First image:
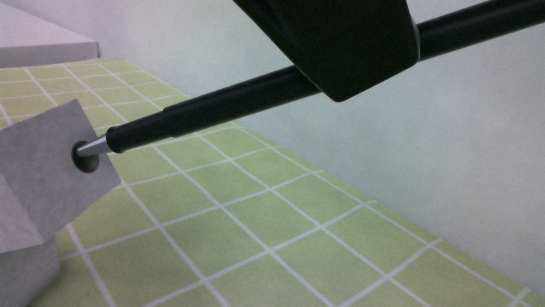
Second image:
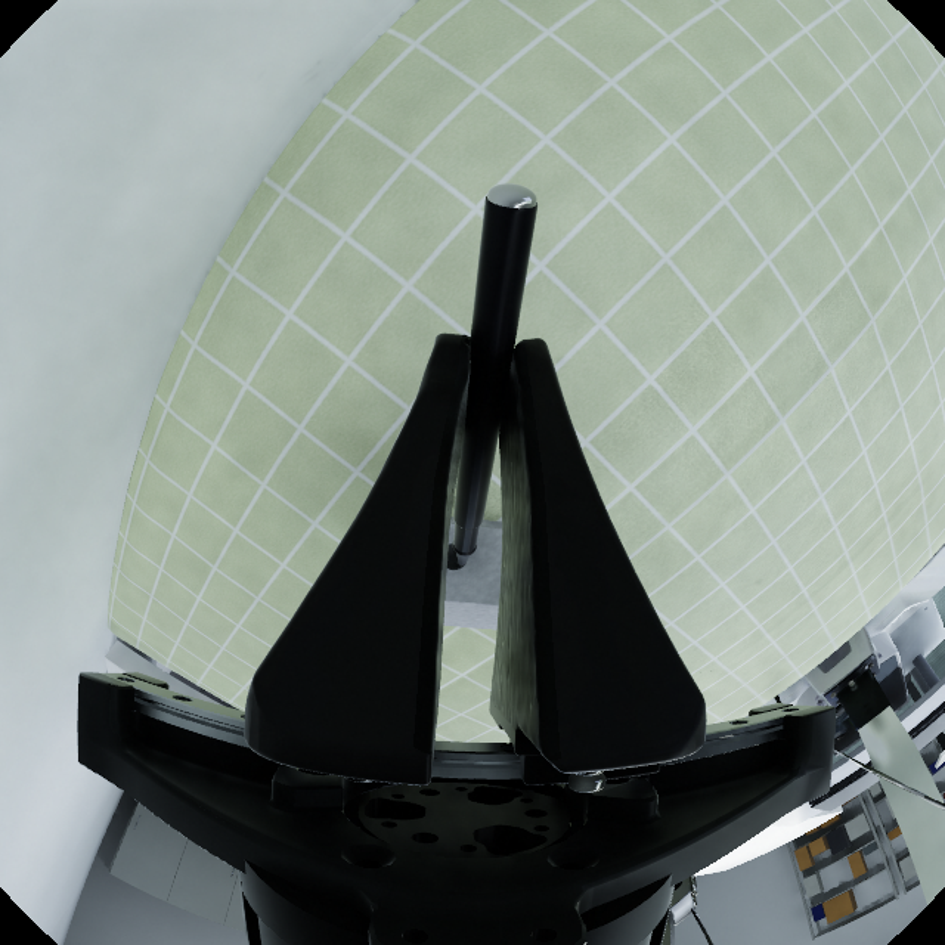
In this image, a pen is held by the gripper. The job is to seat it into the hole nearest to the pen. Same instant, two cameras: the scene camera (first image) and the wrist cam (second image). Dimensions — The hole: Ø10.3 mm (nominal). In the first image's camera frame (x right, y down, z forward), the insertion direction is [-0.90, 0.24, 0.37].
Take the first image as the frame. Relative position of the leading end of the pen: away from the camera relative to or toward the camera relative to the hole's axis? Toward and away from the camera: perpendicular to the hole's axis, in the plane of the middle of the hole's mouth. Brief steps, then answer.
The first image: leading end at (80, 152), hole at (85, 157)
The second image: leading end at (462, 561), hole at (453, 556)
Let g be the gap along the axis, d the offset away from the first image's camera, and s the offset downward in the first image
s ≈ -2.2 mm
In the first image it looks -1.0 mm out along the axis: 0.7 g + 0.72 d + 0.01 s = -1.0
In the second image it looks 3.6 mm across the axis (right is positive): -0.99 d + 0.16 s = 3.6
Solving: g = 2.7 mm, d = -4.0 mm
Answer: Toward

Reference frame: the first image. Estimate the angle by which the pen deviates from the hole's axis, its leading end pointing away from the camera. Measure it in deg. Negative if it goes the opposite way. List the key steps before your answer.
If it were straight, the pen would be seen about 44° from end-on
It's seen about 44° from end-on
Its rear end leans 44 - 44 = 0°
Answer: 0
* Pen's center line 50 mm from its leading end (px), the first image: (211, 110)
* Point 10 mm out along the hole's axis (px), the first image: (107, 150)
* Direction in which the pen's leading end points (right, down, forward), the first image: [-0.91, 0.23, 0.36]
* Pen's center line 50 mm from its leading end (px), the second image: (471, 493)
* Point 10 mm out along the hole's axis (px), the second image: (454, 546)
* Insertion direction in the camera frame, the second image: [-0.08, 0.56, 0.83]
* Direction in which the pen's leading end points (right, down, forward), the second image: [-0.07, 0.57, 0.82]
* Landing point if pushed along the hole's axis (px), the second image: (461, 564)
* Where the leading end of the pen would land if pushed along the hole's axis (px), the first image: (74, 153)
